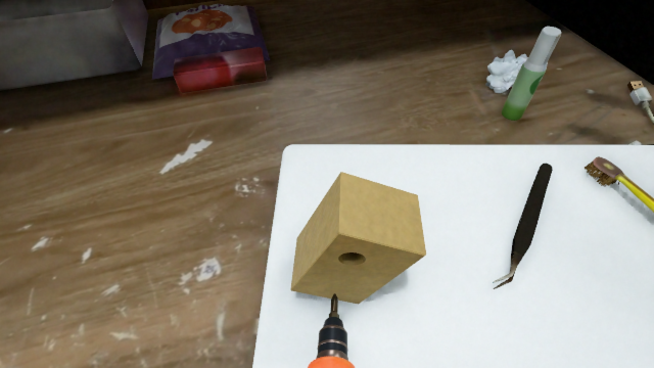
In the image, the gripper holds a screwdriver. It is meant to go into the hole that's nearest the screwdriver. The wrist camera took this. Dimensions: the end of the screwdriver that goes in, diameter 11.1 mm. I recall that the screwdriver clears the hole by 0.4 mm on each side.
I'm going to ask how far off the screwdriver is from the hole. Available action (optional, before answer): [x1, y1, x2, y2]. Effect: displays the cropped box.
[250, 188, 430, 368]
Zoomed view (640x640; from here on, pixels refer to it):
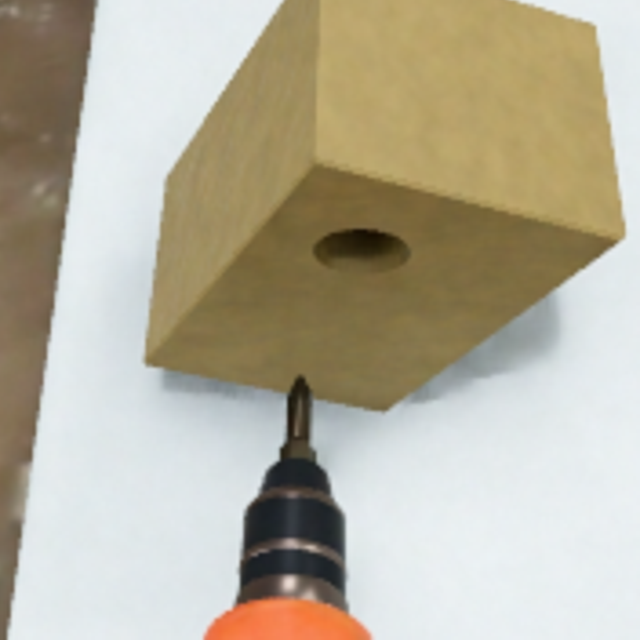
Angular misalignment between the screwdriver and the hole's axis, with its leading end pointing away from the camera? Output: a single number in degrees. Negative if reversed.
16
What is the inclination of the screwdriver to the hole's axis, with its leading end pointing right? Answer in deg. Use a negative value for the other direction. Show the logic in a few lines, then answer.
Leading end at (300, 376)
20 mm back along its center line: (294, 534)
If it were straight, that would be at (293, 555)
The difference has a component of 1.0 px right
At about 9.29 px/mm, that's 1.0 / 9.29 = 0.1 mm
Its back end leans asin(0.1 / 20) = 0° that way
Answer: 0
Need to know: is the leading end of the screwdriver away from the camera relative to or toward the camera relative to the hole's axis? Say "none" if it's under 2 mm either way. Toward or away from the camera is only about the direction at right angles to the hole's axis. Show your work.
Leading end at (300, 376), hole at (361, 252)
Gap along the axis ≈ 13.2 mm
Pushed straight in, it lands at (304, 275)
Its miss has a component of 24.5 px away from the camera
Scale that way ≈ 3.67 px/mm
Offset = 24.5 / 3.67 = 6.7 mm
Answer: away
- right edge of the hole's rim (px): (410, 254)
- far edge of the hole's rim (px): (360, 274)
